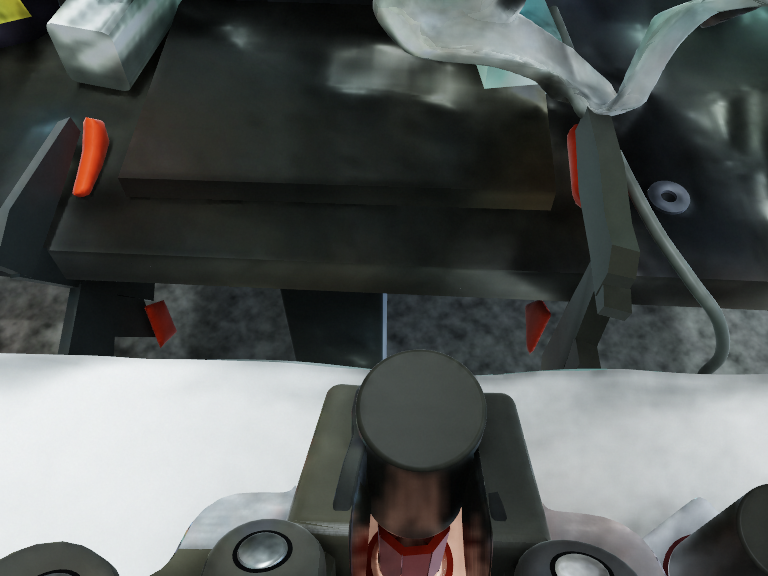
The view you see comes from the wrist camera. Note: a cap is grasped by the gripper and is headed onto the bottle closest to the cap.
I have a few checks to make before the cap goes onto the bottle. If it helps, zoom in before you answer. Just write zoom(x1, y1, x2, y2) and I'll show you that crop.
zoom(290, 326, 540, 576)
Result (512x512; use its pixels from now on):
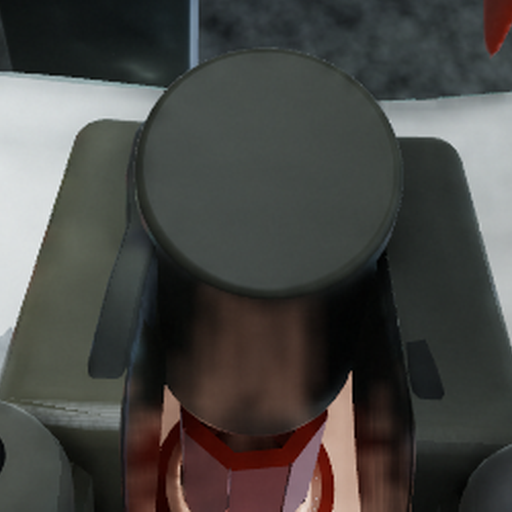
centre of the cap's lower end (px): (254,332)
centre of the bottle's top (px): (252,392)
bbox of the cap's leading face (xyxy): [152, 235, 356, 437]
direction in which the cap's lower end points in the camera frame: [0.01, 0.54, 0.84]
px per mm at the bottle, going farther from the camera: 12.3
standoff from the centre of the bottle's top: 2.5 mm
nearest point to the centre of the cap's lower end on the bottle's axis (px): (253,384)
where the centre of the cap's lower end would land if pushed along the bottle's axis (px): (253,341)
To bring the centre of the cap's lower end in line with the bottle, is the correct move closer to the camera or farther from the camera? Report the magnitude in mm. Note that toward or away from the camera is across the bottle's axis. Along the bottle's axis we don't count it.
closer, 4.2 mm
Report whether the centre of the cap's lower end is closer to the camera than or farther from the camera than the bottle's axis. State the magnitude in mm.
farther, 4.2 mm
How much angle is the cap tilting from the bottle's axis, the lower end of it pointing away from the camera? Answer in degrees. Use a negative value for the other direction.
1.0
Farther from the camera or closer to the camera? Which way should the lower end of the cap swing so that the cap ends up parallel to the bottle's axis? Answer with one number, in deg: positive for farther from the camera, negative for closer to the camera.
-1.0
